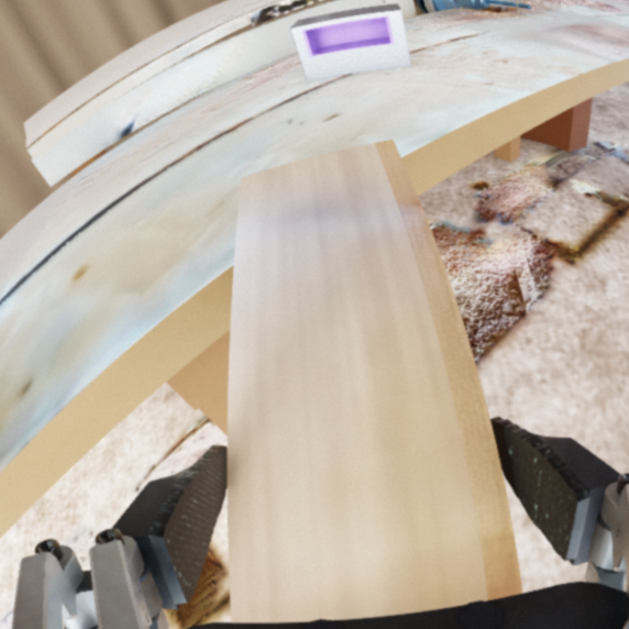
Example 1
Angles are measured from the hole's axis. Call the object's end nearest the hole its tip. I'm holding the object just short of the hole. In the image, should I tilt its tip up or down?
Down

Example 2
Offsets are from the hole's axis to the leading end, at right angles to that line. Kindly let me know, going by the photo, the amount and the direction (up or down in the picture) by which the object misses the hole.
Down, 25.6 mm

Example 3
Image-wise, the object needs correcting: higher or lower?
Higher

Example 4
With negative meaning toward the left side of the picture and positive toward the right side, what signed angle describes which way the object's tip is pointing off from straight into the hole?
-10.4°
